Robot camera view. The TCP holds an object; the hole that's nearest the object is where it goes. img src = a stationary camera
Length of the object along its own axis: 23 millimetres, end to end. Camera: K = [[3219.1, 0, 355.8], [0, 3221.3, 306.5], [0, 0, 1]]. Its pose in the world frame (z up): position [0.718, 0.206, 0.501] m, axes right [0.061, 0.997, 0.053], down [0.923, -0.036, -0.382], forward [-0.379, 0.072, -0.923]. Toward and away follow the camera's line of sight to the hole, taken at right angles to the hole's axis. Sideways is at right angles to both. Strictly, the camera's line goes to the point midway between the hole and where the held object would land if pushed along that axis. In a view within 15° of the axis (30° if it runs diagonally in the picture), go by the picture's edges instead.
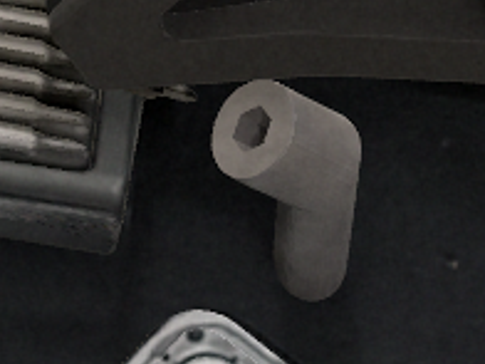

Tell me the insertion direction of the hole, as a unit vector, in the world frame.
[0.00, 0.65, -0.76]
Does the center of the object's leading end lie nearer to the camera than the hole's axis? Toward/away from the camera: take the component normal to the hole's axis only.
yes
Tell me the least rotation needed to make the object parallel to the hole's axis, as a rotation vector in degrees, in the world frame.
[1, -5, -5]
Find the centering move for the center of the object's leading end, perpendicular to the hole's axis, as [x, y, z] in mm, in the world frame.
[-2.1, -2.6, -2.2]
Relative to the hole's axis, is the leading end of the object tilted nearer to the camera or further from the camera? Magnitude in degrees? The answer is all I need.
5 degrees further
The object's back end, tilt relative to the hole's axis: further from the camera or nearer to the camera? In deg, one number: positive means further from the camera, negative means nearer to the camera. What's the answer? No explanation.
-5
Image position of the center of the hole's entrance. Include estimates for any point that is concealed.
(251, 128)
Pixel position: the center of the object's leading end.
(194, 97)
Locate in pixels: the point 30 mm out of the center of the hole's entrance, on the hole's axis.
(124, 65)
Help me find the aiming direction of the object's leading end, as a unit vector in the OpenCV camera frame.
[0.58, 0.15, 0.80]
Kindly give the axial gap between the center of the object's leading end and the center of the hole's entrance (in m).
0.0180
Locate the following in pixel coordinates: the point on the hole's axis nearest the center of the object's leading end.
(176, 91)
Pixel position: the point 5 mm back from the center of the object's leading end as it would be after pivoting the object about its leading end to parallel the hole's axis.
(172, 86)
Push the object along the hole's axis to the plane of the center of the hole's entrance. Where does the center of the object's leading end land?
(269, 134)
